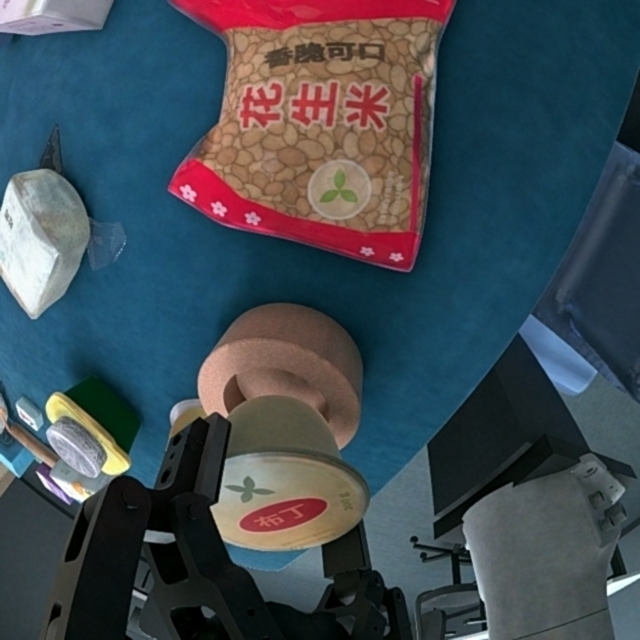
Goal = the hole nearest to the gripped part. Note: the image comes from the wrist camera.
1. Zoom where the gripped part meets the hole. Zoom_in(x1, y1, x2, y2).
zoom_in(140, 310, 370, 540)
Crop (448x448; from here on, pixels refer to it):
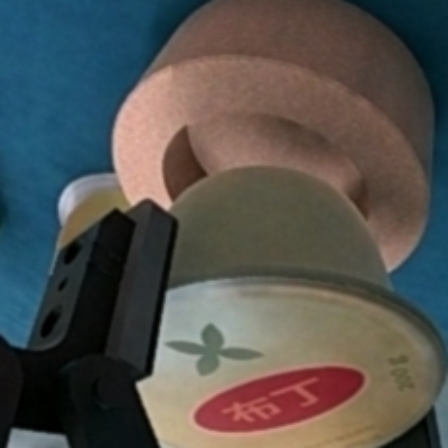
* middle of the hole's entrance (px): (262, 196)
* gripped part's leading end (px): (263, 240)
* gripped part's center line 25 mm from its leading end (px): (265, 310)
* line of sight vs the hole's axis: 47°
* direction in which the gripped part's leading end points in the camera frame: [-0.12, -0.40, 0.91]
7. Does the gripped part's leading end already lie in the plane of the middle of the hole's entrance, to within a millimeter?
no
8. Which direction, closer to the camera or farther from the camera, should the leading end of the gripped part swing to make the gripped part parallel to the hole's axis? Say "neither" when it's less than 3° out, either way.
closer
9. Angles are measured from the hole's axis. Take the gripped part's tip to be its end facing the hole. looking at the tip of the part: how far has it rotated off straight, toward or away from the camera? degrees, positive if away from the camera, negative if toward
+9°
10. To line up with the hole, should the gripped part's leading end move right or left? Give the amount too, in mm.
4.4 mm left
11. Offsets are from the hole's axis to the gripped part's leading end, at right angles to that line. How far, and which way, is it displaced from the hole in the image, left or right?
4.4 mm right
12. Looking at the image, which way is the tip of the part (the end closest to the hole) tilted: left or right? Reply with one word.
left
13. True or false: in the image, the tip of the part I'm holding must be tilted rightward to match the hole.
True
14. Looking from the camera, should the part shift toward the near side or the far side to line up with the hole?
Far side
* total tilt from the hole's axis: 16°
